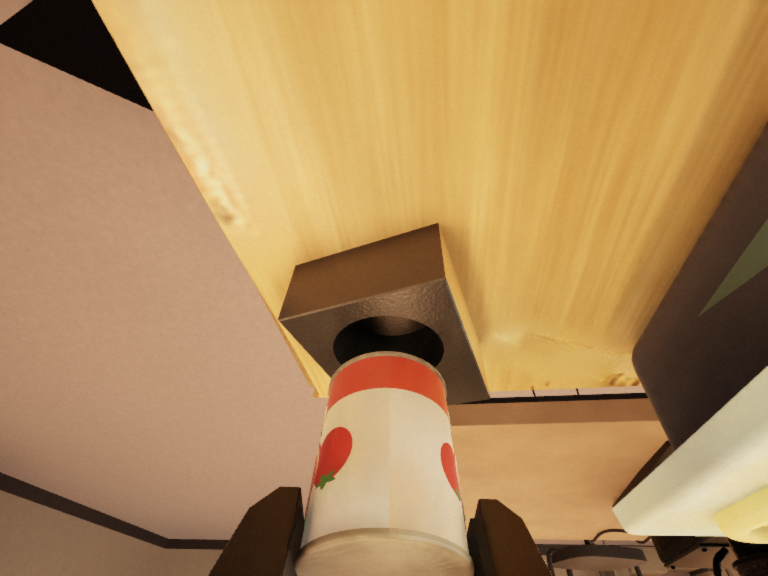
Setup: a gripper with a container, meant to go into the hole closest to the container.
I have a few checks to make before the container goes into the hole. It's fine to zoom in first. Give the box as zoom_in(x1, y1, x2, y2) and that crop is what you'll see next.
zoom_in(180, 116, 640, 576)
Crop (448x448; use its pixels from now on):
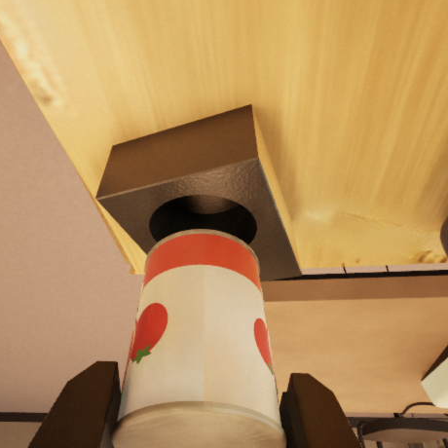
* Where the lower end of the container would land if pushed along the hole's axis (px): [203, 229]
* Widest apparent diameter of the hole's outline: 108 px
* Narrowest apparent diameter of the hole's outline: 63 px
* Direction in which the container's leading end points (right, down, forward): [0.02, -0.56, 0.83]

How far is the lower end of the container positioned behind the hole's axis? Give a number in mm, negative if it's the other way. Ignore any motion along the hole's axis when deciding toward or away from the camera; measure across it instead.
-0.3

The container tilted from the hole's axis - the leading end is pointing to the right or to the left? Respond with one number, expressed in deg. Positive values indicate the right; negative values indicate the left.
-1
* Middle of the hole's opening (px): [202, 230]
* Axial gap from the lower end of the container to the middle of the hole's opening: 19.4 mm
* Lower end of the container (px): [201, 269]
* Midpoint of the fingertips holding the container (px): [199, 394]
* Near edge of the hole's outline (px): [203, 194]
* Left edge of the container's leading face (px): [145, 267]

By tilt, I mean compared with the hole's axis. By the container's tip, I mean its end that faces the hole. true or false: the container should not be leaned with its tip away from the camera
true

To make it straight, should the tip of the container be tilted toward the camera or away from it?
The tip should be tilted 11° toward the camera.
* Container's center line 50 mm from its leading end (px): [199, 411]
